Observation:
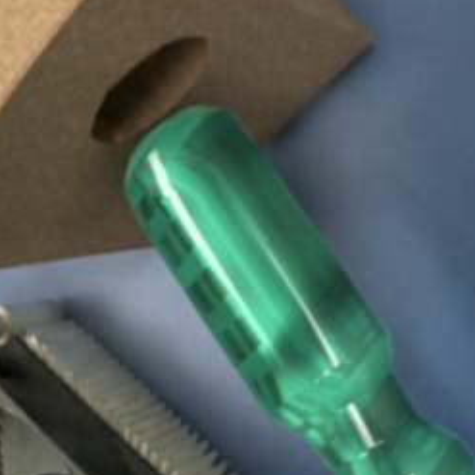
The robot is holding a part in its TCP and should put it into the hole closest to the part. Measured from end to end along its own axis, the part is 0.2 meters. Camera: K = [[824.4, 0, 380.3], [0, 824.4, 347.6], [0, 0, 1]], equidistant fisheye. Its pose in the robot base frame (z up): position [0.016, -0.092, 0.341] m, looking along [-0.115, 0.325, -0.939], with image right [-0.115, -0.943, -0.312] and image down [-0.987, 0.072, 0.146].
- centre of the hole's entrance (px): (150, 90)
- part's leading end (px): (165, 137)
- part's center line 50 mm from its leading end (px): (329, 369)
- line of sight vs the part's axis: 69°
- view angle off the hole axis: 62°
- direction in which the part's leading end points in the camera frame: [-0.58, -0.81, 0.01]
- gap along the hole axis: 4.7 mm
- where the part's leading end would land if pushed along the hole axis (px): (151, 118)
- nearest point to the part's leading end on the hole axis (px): (164, 110)
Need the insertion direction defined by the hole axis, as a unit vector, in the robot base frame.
[0.85, 0.53, 0.00]
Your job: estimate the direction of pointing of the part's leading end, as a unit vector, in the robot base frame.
[0.87, 0.50, 0.05]
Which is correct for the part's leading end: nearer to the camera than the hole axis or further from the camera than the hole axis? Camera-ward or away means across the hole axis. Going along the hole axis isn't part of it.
further
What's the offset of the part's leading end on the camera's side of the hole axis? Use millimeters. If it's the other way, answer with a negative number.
-9.1
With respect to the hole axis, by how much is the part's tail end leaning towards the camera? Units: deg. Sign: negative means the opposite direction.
-4
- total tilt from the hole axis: 4°
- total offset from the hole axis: 9.5 mm
